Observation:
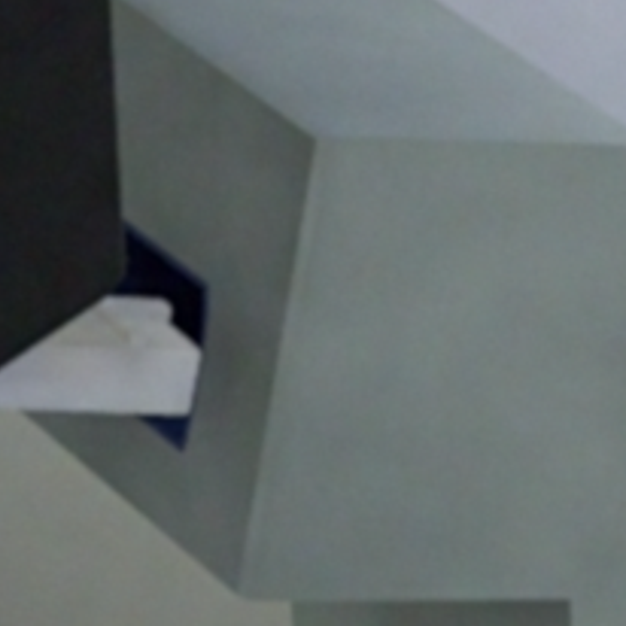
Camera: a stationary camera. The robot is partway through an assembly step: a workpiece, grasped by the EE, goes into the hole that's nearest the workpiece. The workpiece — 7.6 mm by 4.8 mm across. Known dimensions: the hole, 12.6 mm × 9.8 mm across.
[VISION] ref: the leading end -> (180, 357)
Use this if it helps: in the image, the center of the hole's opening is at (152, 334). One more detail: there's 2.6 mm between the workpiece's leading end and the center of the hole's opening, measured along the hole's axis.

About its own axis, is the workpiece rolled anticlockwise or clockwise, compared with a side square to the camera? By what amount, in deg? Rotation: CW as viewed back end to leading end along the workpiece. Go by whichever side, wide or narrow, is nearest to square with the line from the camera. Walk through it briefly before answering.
Across its leading end, its midline runs from (173, 395) to (187, 319)
Square to the camera, that would run from (179, 397) to (182, 317)
So it's rolled about 19° clockwise
So: 19° clockwise
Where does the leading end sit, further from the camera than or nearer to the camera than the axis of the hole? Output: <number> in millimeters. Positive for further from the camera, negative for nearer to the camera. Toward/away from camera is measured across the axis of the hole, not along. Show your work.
Leading end at (180, 357), hole at (152, 334)
Gap along the axis ≈ 2.6 mm
Pushed straight in, it lands at (219, 358)
Its miss has a component of 67.3 px nearer to the camera
Scale that way ≈ 7.31 px/mm
Offset = 67.3 / 7.31 = 9.2 mm
So: -9.2
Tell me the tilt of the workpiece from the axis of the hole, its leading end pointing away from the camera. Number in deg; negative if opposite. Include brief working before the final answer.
Leading end at (180, 357)
10 mm back along its center line: (27, 351)
If it were straight, that would be at (28, 355)
The difference has a component of 1.0 px further from the camera
At about 7.2 px/mm, that's 1.0 / 7.2 = 0.1 mm
Its back end leans asin(0.1 / 10) = 1° that way, so its leading end points nearer to the camera
So: -1
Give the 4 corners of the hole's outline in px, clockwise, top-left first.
(123, 226), (208, 292), (181, 445), (98, 375)
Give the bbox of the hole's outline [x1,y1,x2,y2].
[98, 226, 208, 445]
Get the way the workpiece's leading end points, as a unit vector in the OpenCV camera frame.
[0.85, 0.06, 0.53]
